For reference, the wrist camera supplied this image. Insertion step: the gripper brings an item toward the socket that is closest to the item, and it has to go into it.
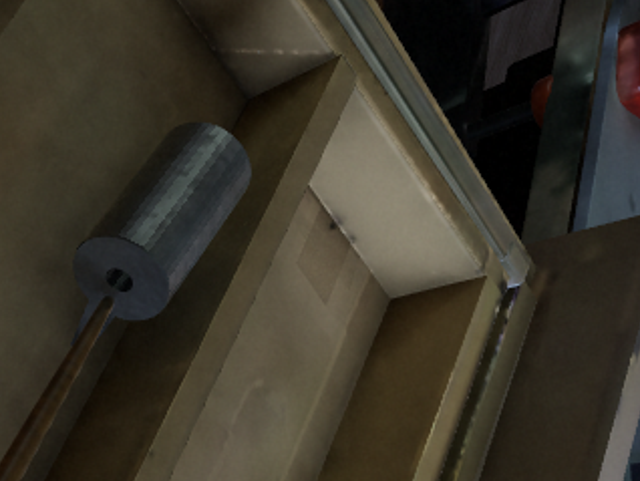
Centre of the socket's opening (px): (119, 280)
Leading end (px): (109, 298)
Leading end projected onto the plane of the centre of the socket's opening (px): (115, 290)
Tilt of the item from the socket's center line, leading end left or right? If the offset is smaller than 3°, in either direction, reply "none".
Left
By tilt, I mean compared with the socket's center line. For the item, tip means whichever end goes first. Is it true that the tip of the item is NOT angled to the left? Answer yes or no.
no
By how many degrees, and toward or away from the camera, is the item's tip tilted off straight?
2 degrees, away from the camera.
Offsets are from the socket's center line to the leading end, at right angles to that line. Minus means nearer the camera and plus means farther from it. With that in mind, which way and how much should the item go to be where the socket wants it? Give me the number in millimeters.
-3.7 mm
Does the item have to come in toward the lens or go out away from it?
in
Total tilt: 5°
